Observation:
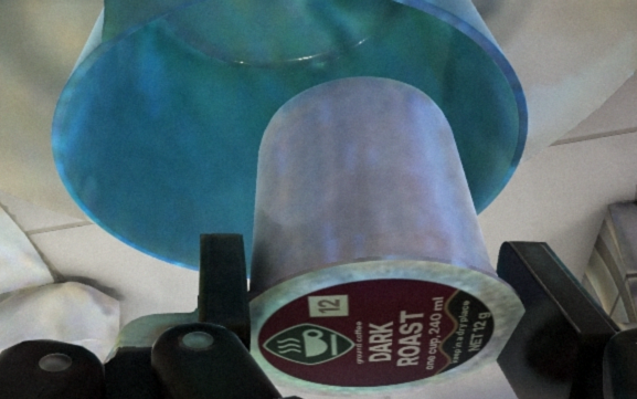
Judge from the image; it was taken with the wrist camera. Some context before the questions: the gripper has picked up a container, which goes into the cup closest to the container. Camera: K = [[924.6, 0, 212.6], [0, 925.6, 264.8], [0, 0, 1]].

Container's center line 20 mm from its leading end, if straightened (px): x=359, y=216
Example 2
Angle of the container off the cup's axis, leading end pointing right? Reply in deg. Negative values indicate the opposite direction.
-0.7
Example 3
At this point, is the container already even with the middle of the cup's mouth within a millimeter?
Yes
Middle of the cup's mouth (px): x=285, y=163
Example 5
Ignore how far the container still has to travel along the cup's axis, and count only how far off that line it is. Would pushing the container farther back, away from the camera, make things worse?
No
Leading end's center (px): x=352, y=133
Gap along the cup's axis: 0.08 cm
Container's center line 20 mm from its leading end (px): x=361, y=215
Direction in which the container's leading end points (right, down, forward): [0.00, -0.85, 0.53]
